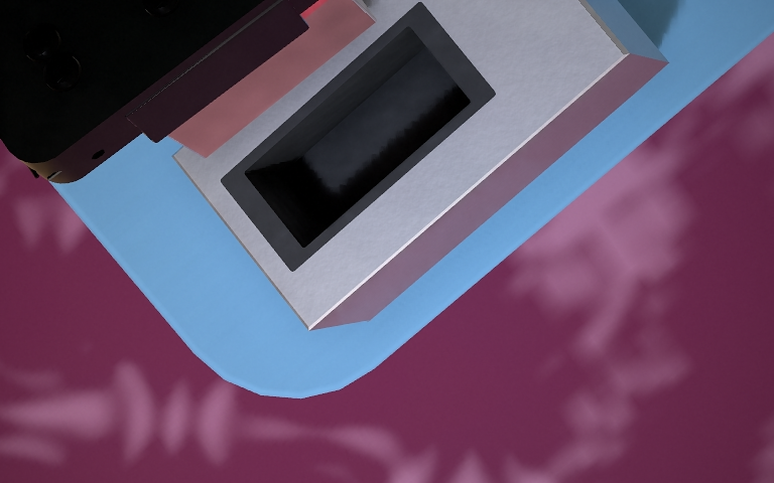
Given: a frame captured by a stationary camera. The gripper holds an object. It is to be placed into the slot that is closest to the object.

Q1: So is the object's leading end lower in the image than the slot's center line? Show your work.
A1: Leading end at (266, 57), slot at (355, 137)
Gap along the axis ≈ 20.1 mm
Pushed straight in, it lands at (297, 61)
Its miss has a component of 70.6 px up in the image
Scale that way ≈ 4.59 px/mm
Offset = 70.6 / 4.59 = 15.4 mm
Answer: No
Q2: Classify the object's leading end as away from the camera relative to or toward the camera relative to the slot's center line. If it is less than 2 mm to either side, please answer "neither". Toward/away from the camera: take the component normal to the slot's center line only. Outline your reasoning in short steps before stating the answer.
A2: Leading end at (266, 57), slot at (355, 137)
Gap along the axis ≈ 20.1 mm
Pushed straight in, it lands at (297, 61)
Its miss has a component of 65.5 px away from the camera
Scale that way ≈ 4.36 px/mm
Offset = 65.5 / 4.36 = 15.0 mm
Answer: Away
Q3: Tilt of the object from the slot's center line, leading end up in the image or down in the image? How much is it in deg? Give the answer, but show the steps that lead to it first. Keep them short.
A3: Leading end at (266, 57)
10 mm back along its center line: (251, 45)
If it were straight, that would be at (250, 54)
The difference has a component of 9.4 px up in the image
At about 4.83 px/mm, that's 9.4 / 4.83 = 1.9 mm
Its rear end leans asin(1.9 / 10) = 11° that way, so its leading end points down in the image
Answer: 11° down
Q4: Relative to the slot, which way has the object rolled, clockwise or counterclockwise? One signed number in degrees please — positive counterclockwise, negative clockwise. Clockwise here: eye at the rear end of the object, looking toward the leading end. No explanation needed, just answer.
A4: -1
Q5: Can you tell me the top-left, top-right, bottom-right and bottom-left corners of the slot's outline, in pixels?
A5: (243, 172), (408, 25), (471, 102), (303, 249)
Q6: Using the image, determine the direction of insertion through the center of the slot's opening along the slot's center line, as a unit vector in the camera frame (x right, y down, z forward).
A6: [0.29, -0.02, 0.96]
